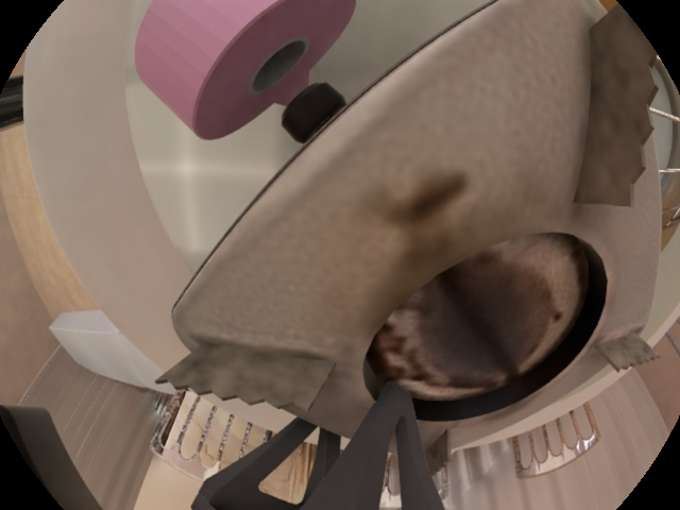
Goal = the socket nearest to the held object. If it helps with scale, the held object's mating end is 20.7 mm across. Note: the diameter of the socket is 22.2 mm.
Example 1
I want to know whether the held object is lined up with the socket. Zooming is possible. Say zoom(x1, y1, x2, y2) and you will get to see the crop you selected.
zoom(180, 20, 480, 320)
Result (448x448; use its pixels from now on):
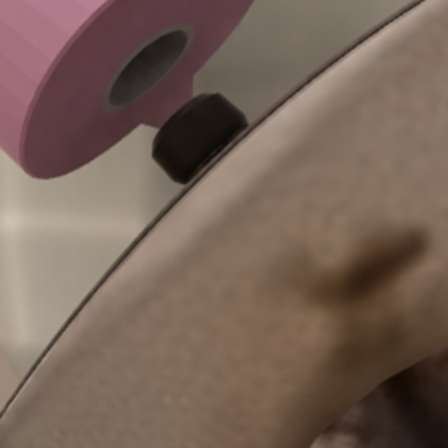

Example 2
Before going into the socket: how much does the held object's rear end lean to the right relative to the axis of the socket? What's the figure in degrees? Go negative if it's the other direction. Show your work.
Leading end at (179, 119)
50 mm back along its center line: (334, 283)
If it were straight, that would be at (333, 283)
The difference has a component of 0.9 px to the right
At about 4.28 px/mm, that's 0.9 / 4.28 = 0.2 mm
Its rear end leans asin(0.2 / 50) = 0° that way
So: 0

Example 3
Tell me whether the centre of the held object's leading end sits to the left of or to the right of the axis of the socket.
left

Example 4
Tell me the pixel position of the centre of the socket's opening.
(148, 68)

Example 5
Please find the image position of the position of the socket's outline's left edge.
(112, 105)

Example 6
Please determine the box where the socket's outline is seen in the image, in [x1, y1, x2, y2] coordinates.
[109, 30, 187, 106]

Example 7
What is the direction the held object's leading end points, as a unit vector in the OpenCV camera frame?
[-0.69, -0.65, -0.32]

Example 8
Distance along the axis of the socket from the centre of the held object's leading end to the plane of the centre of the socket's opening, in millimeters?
13.5 mm

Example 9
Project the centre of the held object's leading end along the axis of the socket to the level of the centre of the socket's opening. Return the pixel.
(136, 79)
